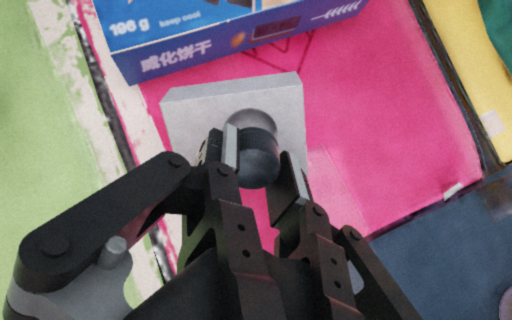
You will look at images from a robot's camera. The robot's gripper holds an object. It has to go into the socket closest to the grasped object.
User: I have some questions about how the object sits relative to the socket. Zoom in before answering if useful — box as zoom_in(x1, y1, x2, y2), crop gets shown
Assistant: zoom_in(180, 90, 310, 220)
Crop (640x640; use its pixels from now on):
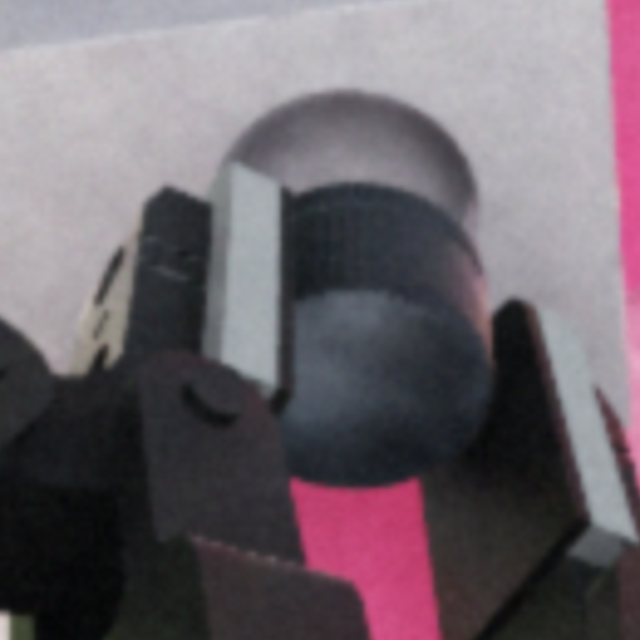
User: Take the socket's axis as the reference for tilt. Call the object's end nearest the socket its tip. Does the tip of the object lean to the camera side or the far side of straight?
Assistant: It leans to the camera side, by 10°.
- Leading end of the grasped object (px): [356, 288]
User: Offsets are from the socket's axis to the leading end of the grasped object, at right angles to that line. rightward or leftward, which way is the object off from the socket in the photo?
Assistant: rightward
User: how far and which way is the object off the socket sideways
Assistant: 1.2 mm right
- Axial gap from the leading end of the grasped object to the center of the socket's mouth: 20.2 mm
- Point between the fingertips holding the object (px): [358, 343]
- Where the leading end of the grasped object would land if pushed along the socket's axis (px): [355, 213]
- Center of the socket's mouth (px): [345, 218]
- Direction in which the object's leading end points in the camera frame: [-0.01, -0.63, 0.78]
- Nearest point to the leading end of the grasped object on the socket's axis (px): [345, 294]
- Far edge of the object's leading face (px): [357, 388]
